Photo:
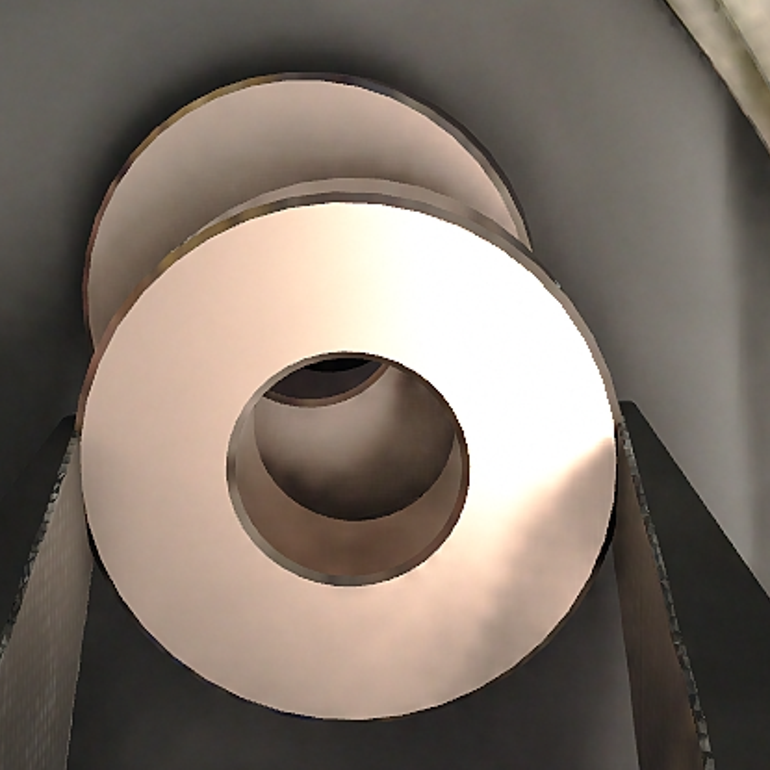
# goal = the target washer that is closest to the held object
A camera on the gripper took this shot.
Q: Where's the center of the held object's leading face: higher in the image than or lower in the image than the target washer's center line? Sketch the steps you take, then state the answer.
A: Leading end at [354, 424], target washer at [306, 308]
Gap along the axis ≈ 8.6 mm
Pushed straight on, it lands at [366, 402]
Its miss has a component of 93.1 px down in the image
Scale that way ≈ 11.41 px/mm
Offset = 93.1 / 11.41 = 8.2 mm
Final answer: lower
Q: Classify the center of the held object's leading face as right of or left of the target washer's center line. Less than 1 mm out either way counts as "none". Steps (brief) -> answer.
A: Leading end at [354, 424], target washer at [306, 308]
Gap along the axis ≈ 8.6 mm
Pushed straight on, it lands at [366, 402]
Its miss has a component of 59.4 px right
Scale that way ≈ 11.51 px/mm
Offset = 59.4 / 11.51 = 5.2 mm
Final answer: right
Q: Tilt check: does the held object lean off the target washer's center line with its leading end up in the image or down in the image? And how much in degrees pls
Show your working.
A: Leading end at [354, 424]
10 mm back along its center line: [349, 457]
If it were straight, that would be at [338, 455]
The difference has a component of 2.5 px down in the image
At about 13.12 px/mm, that's 2.5 / 13.12 = 0.2 mm
Its tail end leans asin(0.2 / 10) = 1° that way, so its leading end points up in the image
Final answer: 1 degree up
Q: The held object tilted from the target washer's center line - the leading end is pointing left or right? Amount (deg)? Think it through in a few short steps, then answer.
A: Leading end at [354, 424]
10 mm back along its center line: [349, 457]
If it were straight, that would be at [338, 455]
The difference has a component of 11.5 px right
At about 13.43 px/mm, that's 11.5 / 13.43 = 0.9 mm
Its tail end leans asin(0.9 / 10) = 5° that way, so its leading end points left
Final answer: 5 degrees left
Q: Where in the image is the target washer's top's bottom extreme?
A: [308, 532]
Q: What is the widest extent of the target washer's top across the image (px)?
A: 465
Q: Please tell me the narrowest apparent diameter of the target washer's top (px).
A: 448
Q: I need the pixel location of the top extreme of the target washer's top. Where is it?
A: [303, 69]
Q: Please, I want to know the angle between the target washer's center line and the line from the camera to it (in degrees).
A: 12
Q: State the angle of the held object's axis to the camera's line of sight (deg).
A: 14
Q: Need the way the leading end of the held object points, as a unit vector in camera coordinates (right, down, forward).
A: [0.01, -0.21, 0.98]
